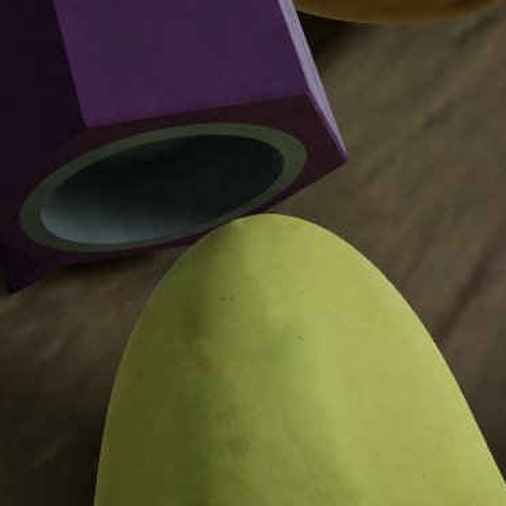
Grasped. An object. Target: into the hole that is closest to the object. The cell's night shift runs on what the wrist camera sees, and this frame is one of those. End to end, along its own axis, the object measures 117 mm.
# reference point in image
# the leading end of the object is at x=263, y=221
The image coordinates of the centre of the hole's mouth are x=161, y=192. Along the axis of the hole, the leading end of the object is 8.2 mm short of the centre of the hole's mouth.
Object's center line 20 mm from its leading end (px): x=274, y=357
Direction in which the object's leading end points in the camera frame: [0.03, -0.92, 0.40]
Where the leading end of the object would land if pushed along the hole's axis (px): x=247, y=170
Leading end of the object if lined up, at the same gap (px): x=175, y=243

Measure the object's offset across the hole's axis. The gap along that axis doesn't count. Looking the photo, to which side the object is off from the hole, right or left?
Right

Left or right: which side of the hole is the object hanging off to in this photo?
right

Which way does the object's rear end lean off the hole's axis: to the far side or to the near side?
Near side
